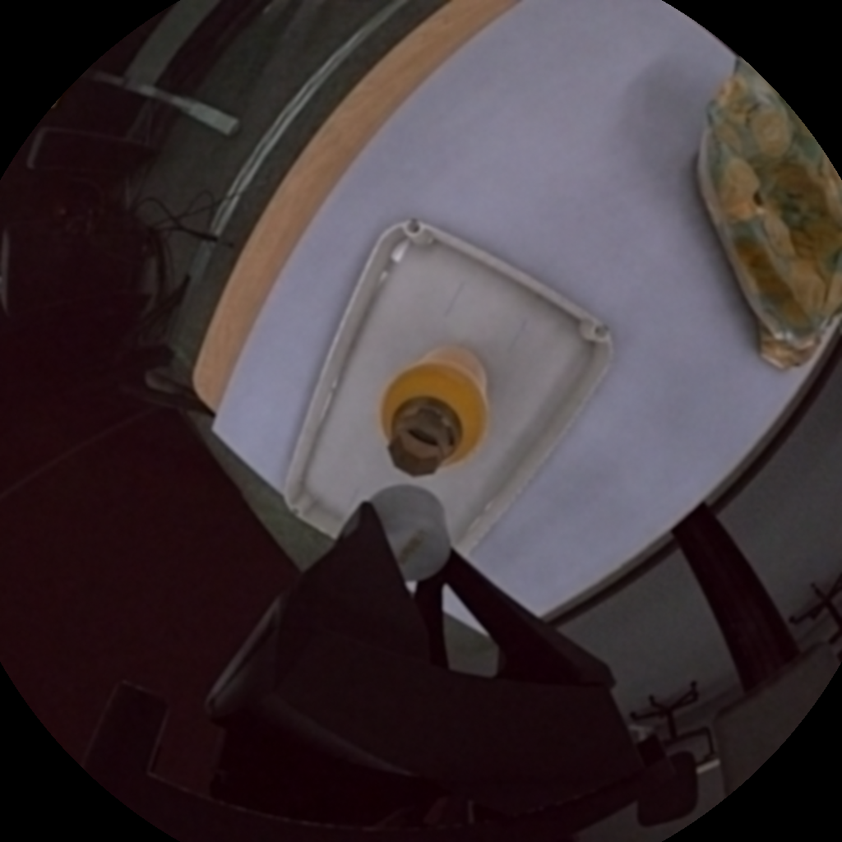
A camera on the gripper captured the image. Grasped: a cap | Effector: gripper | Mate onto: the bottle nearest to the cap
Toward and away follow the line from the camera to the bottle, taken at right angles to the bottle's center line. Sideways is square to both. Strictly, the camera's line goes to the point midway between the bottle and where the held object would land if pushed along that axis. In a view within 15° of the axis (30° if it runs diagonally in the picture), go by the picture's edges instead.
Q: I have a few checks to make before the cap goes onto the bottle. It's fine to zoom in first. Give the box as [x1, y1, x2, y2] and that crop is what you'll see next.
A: [310, 380, 530, 600]
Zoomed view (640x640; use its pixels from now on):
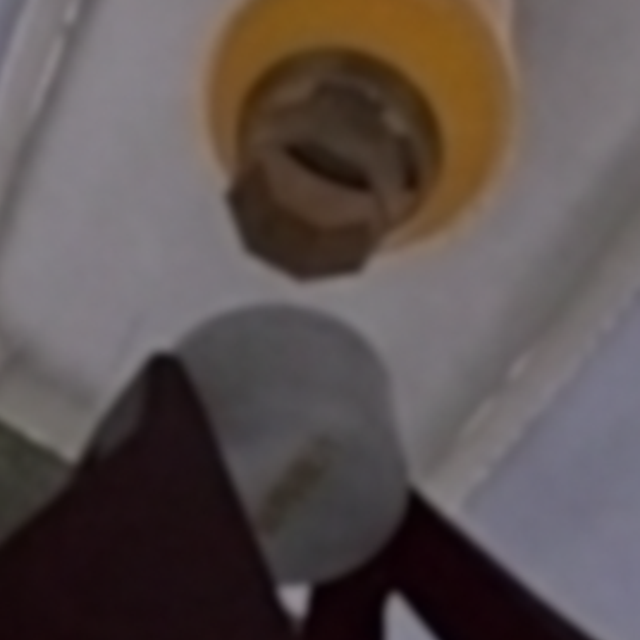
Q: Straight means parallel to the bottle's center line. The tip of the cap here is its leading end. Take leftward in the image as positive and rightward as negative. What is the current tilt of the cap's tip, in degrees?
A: 15°
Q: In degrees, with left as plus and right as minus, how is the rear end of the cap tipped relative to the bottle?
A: -15°
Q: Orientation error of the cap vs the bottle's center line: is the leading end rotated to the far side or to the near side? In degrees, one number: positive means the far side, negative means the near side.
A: 8
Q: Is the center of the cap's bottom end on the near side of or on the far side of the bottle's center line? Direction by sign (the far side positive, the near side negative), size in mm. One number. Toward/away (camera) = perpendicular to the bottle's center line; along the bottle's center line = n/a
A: 11.0
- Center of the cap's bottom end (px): [272, 405]
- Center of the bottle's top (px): [306, 210]
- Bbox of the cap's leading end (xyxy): [150, 301, 393, 495]
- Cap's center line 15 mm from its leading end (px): [277, 481]
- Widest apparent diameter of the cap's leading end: 243 px
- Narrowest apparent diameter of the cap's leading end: 193 px
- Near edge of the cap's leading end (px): [313, 306]
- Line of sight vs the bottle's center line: 30°
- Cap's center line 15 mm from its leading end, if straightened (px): [240, 482]
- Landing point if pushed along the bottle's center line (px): [321, 285]
